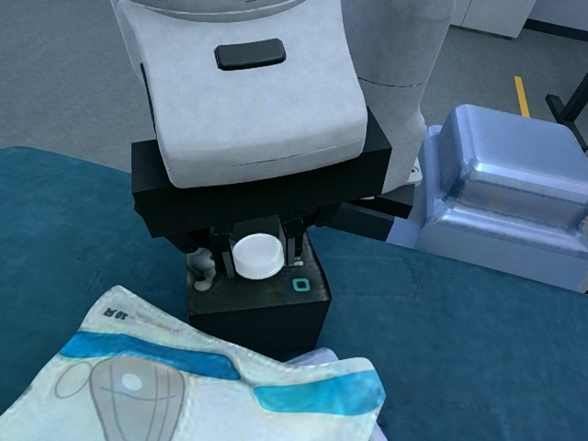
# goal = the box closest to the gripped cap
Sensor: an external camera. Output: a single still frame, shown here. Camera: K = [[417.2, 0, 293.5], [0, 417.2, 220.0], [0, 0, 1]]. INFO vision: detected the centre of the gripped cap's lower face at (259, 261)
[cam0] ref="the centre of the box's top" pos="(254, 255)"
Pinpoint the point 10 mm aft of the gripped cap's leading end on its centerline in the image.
(257, 251)
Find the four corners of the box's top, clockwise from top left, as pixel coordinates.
(183, 215), (304, 209), (334, 300), (187, 316)
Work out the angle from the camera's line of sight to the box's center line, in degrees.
40°
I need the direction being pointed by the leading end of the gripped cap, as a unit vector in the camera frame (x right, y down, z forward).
[0.06, 0.79, 0.61]
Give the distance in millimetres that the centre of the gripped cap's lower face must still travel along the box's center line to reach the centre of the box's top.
10.0 mm
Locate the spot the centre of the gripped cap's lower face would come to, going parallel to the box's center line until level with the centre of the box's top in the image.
(258, 269)
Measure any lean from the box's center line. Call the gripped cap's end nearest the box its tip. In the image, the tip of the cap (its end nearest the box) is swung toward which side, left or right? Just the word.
right
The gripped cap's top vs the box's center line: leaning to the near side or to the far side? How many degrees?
far side, 7°
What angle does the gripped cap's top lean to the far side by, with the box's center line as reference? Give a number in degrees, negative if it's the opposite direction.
7
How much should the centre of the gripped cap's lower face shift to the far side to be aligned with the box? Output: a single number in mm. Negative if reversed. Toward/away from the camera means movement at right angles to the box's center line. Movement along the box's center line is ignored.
13.6
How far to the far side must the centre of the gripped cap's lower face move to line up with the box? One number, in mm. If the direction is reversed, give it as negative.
13.6
